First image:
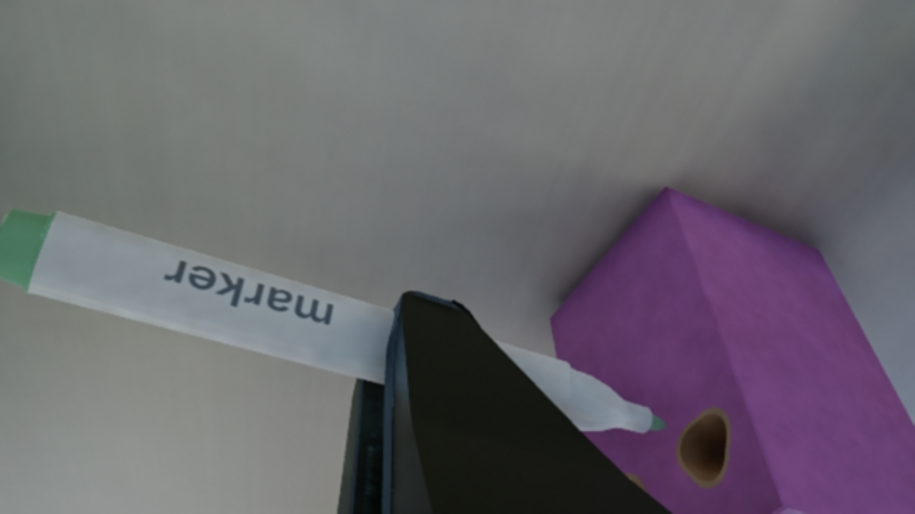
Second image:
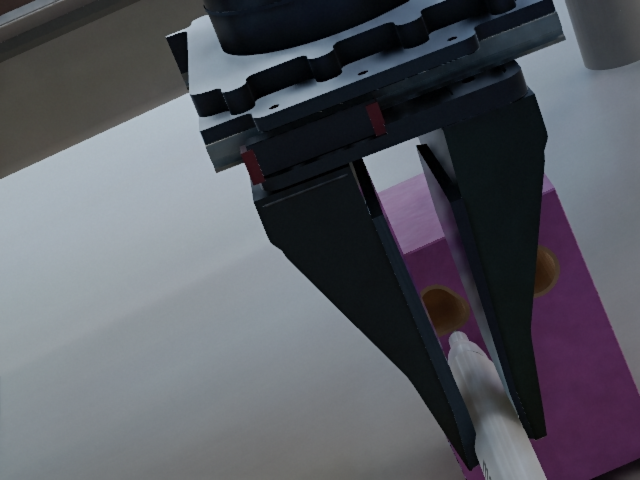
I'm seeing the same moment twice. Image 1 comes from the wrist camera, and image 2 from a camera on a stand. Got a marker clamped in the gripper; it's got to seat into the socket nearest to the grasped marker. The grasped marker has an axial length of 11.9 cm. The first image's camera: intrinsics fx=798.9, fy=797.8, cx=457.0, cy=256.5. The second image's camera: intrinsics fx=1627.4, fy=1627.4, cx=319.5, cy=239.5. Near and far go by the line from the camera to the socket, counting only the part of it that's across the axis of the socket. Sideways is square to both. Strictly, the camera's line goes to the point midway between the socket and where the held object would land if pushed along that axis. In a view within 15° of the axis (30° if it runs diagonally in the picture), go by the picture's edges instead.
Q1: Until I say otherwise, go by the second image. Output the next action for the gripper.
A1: Shift the marker 1.7 mm left and 3.8 mm to the near side. Then slide it straight in.
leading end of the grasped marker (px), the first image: (664, 426)
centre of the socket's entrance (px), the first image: (704, 447)
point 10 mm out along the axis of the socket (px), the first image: (663, 435)
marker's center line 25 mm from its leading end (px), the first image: (556, 396)
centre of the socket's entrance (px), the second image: (439, 311)
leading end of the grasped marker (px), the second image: (455, 332)
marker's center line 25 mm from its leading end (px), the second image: (471, 372)
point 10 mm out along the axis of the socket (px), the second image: (445, 326)
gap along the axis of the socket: 7.4 mm
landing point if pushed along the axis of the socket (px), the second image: (450, 321)
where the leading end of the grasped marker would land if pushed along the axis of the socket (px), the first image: (694, 434)
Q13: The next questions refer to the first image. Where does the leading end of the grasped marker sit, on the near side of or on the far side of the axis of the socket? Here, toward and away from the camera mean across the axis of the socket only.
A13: far side
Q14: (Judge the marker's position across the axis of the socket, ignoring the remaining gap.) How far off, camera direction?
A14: 3.7 mm too far from the camera.
